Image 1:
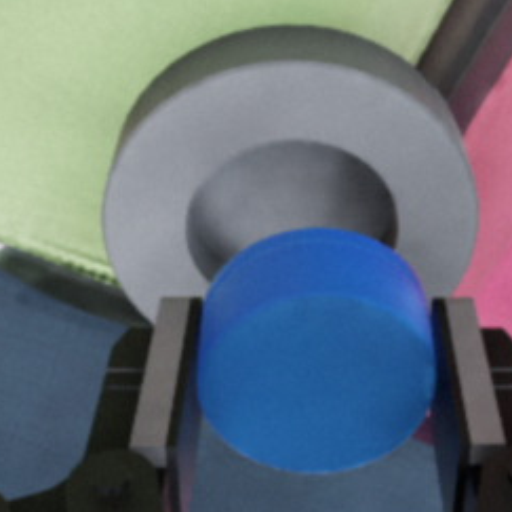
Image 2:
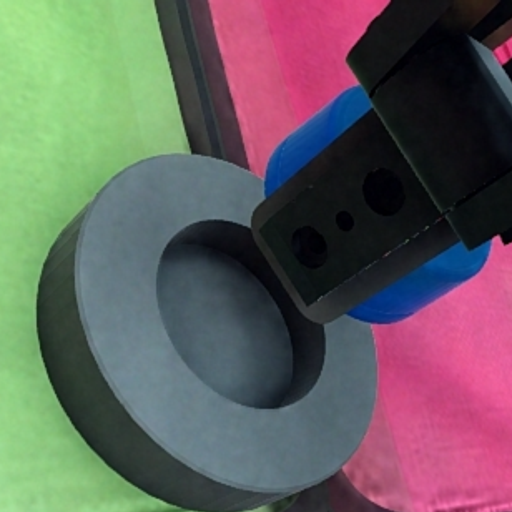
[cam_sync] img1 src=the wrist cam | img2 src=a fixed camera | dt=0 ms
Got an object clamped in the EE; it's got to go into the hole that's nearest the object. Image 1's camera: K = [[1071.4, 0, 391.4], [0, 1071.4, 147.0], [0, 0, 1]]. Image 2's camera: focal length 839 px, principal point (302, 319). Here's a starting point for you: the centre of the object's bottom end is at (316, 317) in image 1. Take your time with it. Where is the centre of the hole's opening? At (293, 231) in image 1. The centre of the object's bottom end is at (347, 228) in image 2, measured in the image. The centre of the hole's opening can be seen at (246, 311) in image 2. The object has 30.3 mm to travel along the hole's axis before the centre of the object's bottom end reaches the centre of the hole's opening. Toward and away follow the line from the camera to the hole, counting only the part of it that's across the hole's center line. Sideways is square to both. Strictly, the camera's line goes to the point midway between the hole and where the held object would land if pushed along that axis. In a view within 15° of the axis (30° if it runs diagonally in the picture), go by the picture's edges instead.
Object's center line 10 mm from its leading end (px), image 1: (317, 355)
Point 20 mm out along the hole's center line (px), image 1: (293, 292)
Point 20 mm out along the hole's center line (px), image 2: (307, 269)
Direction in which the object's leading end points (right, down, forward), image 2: [-0.62, 0.40, 0.67]
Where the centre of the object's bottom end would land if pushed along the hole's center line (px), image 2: (252, 295)
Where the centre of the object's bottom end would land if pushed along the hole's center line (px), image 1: (312, 222)
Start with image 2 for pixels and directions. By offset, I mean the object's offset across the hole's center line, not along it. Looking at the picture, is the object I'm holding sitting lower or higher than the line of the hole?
higher
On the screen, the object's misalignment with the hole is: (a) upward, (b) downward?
(a) upward
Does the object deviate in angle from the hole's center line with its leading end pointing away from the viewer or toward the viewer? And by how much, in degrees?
0.3 degrees away
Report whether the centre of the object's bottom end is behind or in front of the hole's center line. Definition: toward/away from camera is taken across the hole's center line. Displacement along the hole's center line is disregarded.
Behind
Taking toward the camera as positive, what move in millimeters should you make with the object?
4.1 mm
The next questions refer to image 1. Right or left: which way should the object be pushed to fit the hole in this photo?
It should be pushed to the left.
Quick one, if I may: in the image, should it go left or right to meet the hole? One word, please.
left
